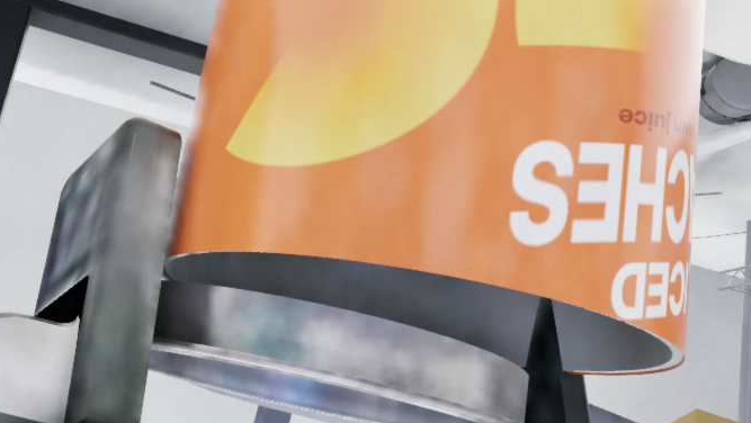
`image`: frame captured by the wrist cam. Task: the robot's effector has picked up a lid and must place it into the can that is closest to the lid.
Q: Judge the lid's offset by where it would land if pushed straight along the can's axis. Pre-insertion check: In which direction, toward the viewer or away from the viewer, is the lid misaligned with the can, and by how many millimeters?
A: Away from the viewer, 13.2 mm
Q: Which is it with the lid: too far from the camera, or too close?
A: Too far from the camera, 13.2 mm.
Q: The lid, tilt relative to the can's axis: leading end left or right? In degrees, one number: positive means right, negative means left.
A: +1
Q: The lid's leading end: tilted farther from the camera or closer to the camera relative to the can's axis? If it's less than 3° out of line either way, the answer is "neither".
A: neither
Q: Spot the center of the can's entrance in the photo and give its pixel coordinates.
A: (402, 317)
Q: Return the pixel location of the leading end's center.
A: (308, 338)
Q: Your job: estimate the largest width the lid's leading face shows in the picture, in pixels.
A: 436 px
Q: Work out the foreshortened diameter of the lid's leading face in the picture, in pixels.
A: 59 px
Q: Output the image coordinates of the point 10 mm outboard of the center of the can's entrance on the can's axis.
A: (391, 396)
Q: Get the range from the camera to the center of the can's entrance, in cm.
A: 11.2 cm
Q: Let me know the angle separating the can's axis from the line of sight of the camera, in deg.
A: 81°
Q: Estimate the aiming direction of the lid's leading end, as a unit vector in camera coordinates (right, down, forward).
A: [0.21, -0.93, 0.29]
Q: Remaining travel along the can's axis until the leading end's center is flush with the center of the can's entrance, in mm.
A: 3.2 mm
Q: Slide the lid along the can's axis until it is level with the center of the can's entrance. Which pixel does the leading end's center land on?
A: (312, 316)
